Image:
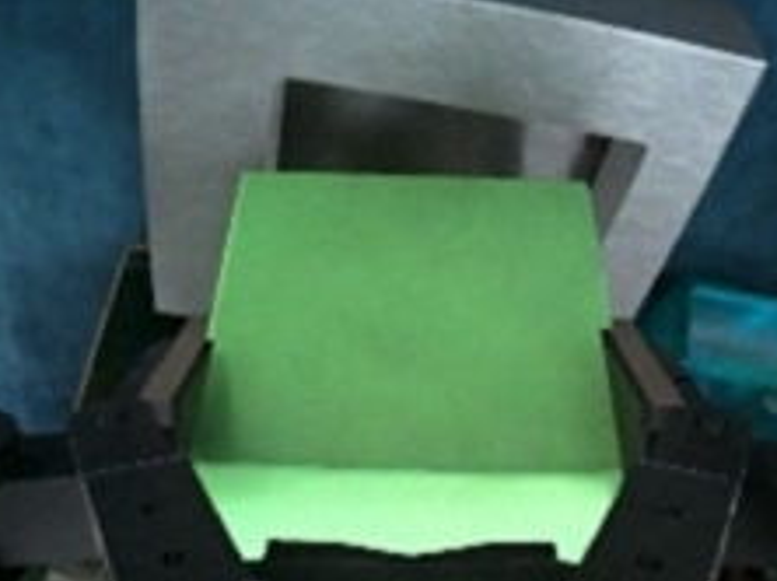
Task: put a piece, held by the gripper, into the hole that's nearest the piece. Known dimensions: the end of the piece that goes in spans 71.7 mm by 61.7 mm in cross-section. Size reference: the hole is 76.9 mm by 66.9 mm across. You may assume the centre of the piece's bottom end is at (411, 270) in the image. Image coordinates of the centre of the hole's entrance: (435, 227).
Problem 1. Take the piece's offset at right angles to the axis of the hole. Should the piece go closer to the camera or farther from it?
Closer
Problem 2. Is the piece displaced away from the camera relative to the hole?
Yes
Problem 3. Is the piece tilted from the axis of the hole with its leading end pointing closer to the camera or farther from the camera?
closer
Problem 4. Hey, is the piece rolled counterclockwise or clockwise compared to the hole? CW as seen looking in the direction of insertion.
counterclockwise
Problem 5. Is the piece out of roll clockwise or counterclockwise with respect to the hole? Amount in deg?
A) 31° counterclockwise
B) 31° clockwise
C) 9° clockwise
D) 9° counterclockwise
D
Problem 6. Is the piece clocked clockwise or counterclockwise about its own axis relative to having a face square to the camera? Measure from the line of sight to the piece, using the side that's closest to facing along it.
counterclockwise
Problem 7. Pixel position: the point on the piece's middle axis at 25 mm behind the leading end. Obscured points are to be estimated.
(405, 361)
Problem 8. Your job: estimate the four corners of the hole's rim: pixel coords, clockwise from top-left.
(271, 74), (652, 140), (557, 339), (257, 296)
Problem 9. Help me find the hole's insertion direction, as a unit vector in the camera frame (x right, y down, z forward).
[0.04, -0.70, 0.72]
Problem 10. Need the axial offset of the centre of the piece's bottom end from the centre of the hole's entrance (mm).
3.5
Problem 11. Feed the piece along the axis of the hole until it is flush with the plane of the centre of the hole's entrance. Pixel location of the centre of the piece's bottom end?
(412, 258)
